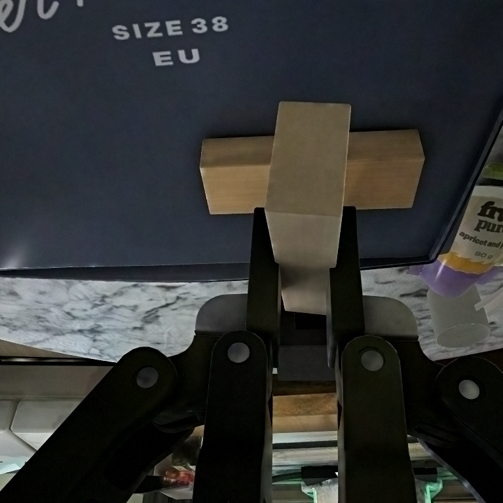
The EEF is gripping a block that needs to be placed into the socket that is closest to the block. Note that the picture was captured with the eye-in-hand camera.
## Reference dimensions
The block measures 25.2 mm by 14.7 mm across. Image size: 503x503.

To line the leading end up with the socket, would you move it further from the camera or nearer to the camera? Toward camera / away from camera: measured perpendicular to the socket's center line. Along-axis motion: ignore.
nearer
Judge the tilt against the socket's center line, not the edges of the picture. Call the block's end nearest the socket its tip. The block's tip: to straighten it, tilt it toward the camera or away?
Toward, by 15°.
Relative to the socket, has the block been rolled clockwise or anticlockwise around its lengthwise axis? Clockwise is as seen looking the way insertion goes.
clockwise
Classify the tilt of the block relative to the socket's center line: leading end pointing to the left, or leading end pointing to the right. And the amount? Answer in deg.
0 degrees
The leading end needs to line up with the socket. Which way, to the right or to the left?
right
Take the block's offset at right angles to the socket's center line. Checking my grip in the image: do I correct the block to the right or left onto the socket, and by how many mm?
Right, 2 mm
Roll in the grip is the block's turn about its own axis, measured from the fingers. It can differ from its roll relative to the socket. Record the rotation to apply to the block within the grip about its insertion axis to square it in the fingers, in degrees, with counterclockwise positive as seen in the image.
+5°
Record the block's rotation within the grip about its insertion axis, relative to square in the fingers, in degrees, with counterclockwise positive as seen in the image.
-5°
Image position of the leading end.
(310, 276)
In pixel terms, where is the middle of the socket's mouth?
(316, 294)
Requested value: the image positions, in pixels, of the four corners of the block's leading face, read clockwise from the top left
(292, 239), (336, 243), (330, 316), (284, 311)
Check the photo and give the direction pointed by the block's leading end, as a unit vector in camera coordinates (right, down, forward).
[0.11, 0.36, 0.93]
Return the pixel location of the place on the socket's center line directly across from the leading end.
(317, 284)
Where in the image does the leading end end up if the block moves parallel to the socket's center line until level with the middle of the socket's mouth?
(310, 286)
